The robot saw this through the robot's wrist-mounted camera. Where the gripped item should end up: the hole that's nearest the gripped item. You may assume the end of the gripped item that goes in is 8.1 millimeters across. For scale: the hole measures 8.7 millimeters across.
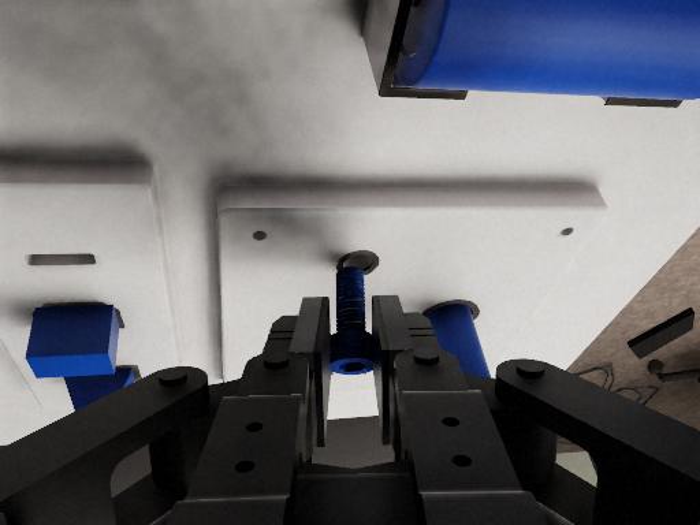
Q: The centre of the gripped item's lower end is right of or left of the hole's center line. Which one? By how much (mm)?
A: 2.8 mm left
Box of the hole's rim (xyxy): [343, 254, 372, 273]
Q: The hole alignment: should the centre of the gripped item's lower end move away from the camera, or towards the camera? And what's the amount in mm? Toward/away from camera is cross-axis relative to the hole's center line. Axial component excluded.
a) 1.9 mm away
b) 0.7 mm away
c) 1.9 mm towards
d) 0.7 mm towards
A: a
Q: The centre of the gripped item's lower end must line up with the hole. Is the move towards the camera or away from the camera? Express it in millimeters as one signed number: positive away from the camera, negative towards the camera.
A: 1.9
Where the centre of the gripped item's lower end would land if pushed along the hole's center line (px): (347, 262)
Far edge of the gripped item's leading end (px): (351, 279)
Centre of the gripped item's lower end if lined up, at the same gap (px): (360, 274)
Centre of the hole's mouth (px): (358, 264)
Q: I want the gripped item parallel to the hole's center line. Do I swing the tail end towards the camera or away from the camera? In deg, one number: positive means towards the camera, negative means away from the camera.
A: 5
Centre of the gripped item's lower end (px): (349, 272)
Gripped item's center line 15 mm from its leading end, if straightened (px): (357, 317)
